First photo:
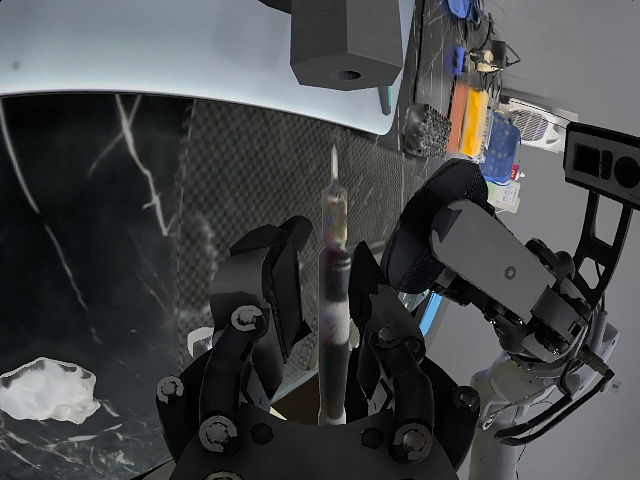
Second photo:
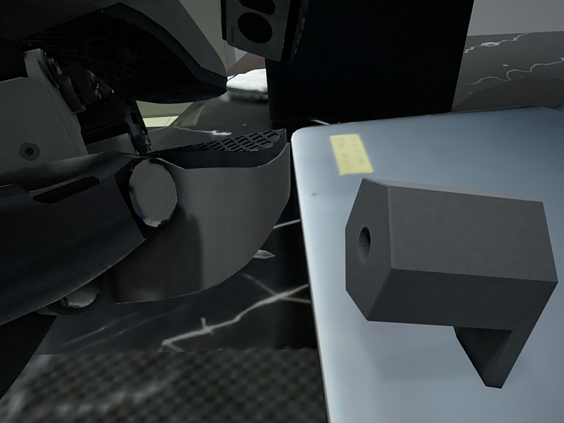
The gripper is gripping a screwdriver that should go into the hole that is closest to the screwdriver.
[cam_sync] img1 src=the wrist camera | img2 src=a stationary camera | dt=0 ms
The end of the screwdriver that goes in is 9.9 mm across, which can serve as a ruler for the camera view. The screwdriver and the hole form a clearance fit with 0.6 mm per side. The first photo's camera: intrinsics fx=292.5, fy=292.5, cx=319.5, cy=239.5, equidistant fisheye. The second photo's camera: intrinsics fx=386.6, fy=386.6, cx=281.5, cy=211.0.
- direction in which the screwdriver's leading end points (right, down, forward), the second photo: [0.99, 0.12, 0.12]
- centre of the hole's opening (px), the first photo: (346, 75)
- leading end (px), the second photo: (275, 255)
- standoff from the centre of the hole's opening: 26.9 mm
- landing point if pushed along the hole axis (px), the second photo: (359, 262)
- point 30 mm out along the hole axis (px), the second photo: (268, 235)
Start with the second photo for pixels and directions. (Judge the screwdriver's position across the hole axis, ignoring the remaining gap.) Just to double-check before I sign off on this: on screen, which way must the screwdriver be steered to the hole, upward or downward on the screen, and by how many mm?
Upward, 5.8 mm
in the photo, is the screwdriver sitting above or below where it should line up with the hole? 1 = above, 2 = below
2
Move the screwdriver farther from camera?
No
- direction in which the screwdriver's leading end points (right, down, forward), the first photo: [-0.01, -0.98, -0.19]
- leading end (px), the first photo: (334, 143)
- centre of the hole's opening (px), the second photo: (364, 244)
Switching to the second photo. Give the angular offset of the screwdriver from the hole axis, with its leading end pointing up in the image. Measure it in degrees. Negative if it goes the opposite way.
-2
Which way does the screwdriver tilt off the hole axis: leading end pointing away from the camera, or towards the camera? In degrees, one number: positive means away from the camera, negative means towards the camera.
0
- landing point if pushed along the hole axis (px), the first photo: (334, 79)
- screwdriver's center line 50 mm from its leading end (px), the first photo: (334, 267)
